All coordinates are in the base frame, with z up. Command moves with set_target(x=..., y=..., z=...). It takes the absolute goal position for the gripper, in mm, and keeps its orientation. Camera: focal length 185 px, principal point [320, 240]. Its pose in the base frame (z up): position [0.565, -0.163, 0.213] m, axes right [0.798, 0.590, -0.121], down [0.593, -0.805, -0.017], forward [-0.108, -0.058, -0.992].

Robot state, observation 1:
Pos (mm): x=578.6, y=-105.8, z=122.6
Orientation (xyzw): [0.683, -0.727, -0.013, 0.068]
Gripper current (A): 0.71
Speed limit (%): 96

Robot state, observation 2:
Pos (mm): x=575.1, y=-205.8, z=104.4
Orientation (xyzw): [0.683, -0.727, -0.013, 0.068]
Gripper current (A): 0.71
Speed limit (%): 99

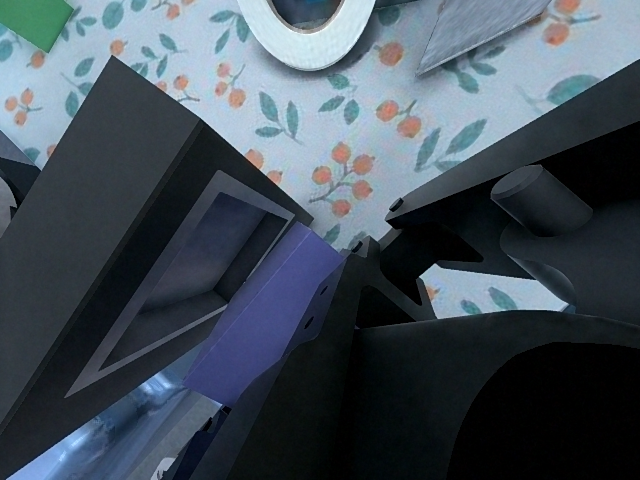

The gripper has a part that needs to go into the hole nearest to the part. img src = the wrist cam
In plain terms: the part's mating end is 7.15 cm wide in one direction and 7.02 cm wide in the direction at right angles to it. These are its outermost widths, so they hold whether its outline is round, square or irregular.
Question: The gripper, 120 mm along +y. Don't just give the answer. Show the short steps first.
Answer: Now at x=575.1, y=-205.8, z=104.4
Move by x=0.0, y=120.0, z=0.0
x: 575.1 + 0.0 = 575.1
y: -205.8 + 120.0 = -85.8
z: 104.4 + 0.0 = 104.4
Answer: set_target(x=575.1, y=-85.8, z=104.4)
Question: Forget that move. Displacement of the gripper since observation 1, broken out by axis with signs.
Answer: x=-3.5, y=-100.0, z=-18.2
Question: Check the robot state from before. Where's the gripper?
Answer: x=575.1, y=-205.8, z=104.4
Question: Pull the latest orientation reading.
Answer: [0.683, -0.727, -0.013, 0.068]
